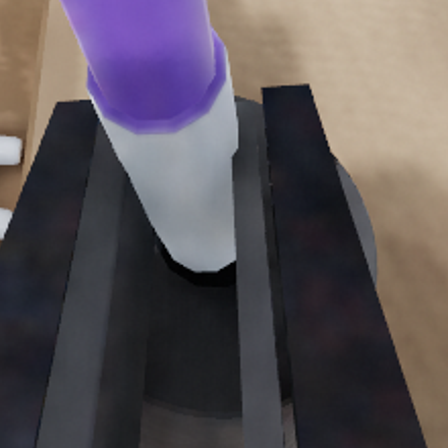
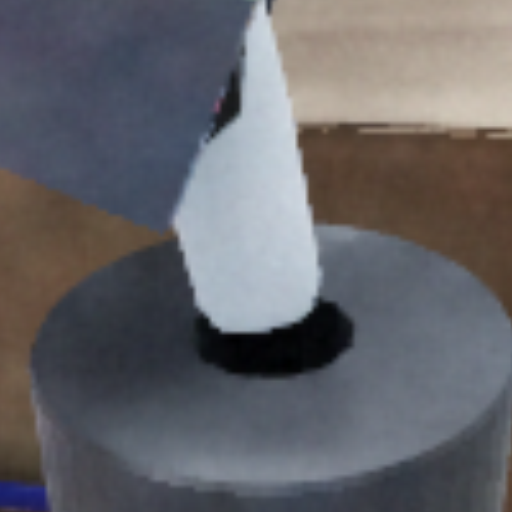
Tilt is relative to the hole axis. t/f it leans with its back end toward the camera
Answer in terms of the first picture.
true
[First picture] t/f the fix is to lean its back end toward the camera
false
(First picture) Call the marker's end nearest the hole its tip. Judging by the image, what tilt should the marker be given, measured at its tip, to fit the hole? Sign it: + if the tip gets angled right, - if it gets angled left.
-8.0°
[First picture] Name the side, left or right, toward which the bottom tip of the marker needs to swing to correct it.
left
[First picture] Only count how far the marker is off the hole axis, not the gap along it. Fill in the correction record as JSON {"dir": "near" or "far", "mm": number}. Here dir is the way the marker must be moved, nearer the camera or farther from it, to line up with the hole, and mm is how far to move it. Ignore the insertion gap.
{"dir": "far", "mm": 1}
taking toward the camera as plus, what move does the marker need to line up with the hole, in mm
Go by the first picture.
-1 mm
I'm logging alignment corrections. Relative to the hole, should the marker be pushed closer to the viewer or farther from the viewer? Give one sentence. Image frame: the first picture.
It should be pushed farther from the viewer.
